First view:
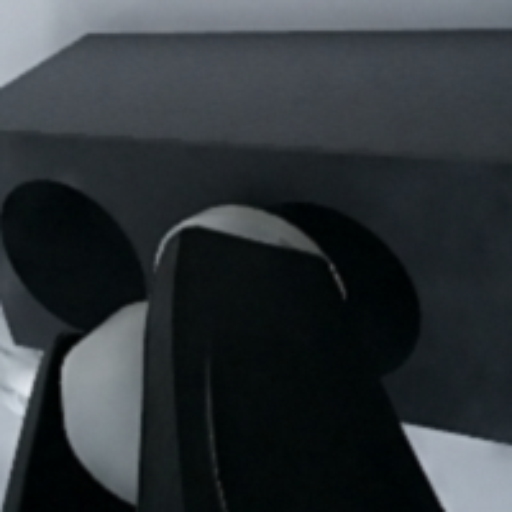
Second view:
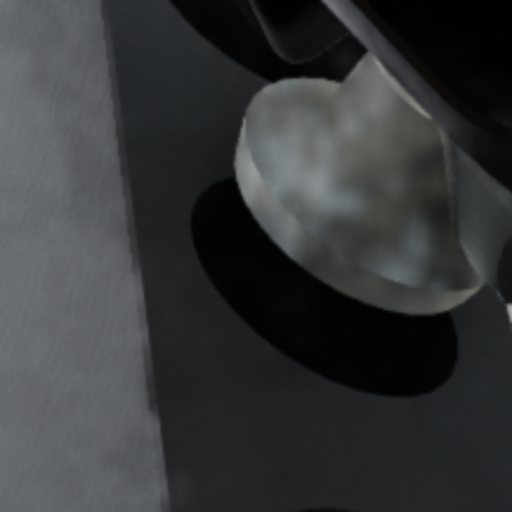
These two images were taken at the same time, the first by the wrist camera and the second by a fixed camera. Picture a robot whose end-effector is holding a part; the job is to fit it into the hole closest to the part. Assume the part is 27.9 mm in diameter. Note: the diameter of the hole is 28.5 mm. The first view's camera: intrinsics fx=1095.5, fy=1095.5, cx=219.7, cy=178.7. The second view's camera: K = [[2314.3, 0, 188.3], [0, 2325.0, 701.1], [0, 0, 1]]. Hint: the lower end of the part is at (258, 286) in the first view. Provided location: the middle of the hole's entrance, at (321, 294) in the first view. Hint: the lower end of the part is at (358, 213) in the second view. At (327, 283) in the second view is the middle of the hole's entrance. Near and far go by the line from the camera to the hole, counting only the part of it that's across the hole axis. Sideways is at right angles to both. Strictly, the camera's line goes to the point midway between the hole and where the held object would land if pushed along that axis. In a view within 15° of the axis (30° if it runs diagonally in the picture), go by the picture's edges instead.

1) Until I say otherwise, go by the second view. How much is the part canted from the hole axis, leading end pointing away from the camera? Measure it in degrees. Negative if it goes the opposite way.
3.1
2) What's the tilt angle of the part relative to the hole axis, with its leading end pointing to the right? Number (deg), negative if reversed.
1.0
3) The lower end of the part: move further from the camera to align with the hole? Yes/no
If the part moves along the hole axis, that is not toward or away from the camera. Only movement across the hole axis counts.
No
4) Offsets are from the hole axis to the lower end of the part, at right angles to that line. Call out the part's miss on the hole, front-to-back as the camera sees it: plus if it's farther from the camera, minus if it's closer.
+8 mm
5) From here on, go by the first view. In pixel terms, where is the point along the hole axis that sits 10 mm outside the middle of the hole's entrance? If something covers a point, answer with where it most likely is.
(287, 336)
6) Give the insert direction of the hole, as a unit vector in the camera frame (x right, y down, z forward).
[0.51, -0.47, 0.72]
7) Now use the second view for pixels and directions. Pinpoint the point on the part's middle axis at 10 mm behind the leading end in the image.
(410, 132)
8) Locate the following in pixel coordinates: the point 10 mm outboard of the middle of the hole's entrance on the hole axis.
(383, 202)
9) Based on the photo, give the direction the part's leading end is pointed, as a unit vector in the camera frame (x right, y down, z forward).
[-0.43, 0.59, 0.69]
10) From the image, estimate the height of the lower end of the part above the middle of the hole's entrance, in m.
0.004
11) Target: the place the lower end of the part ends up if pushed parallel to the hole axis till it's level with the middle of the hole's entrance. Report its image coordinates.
(338, 241)
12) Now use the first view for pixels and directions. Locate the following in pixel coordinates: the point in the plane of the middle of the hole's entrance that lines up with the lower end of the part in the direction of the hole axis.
(271, 272)
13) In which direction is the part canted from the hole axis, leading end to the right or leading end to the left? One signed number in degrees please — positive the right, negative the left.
-3.2
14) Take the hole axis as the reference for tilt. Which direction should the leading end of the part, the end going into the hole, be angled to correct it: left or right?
right
